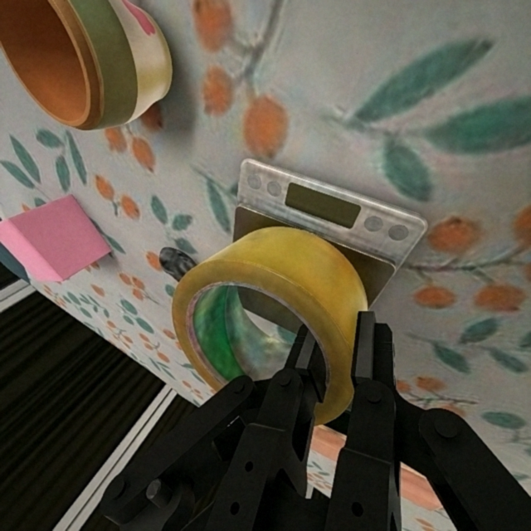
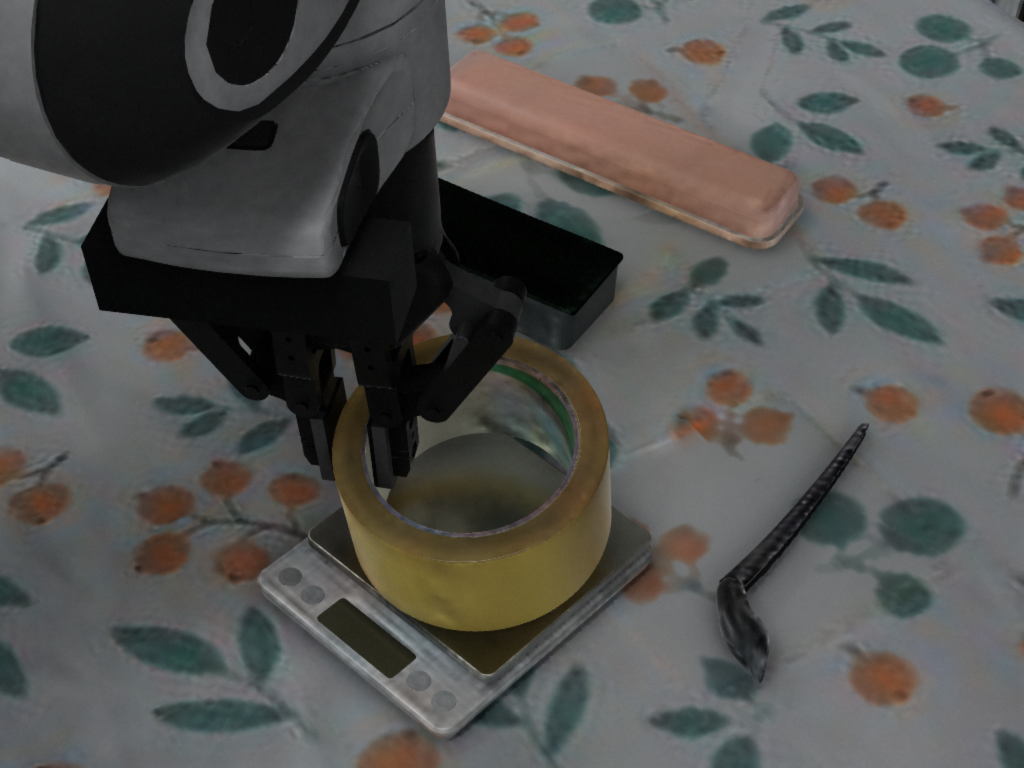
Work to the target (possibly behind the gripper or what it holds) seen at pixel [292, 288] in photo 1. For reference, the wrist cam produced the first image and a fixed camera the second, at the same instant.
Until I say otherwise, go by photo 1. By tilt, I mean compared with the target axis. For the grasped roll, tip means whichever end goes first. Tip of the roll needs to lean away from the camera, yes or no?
No
